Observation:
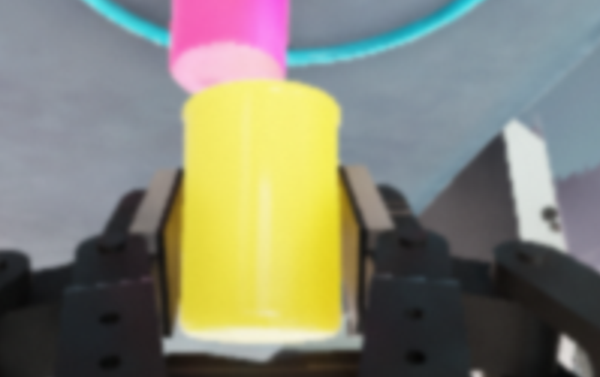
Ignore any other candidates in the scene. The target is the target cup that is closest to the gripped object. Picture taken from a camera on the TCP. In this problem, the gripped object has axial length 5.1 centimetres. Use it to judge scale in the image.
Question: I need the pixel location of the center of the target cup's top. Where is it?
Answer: (227, 76)
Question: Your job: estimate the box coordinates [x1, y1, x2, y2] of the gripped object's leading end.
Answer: [183, 79, 339, 142]
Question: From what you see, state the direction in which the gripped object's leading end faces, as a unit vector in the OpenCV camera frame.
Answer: [0.00, -0.93, 0.36]
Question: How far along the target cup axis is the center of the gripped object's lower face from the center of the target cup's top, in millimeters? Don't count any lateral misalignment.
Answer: 9.4 mm
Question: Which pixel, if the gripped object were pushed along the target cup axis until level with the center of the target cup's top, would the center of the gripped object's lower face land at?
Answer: (261, 80)
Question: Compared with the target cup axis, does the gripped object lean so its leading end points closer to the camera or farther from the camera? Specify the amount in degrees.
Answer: 4° closer
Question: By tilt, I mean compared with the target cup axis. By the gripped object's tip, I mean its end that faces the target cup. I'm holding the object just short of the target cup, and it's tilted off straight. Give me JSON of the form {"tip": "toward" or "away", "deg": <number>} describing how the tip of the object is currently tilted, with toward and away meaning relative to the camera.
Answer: {"tip": "toward", "deg": 4}
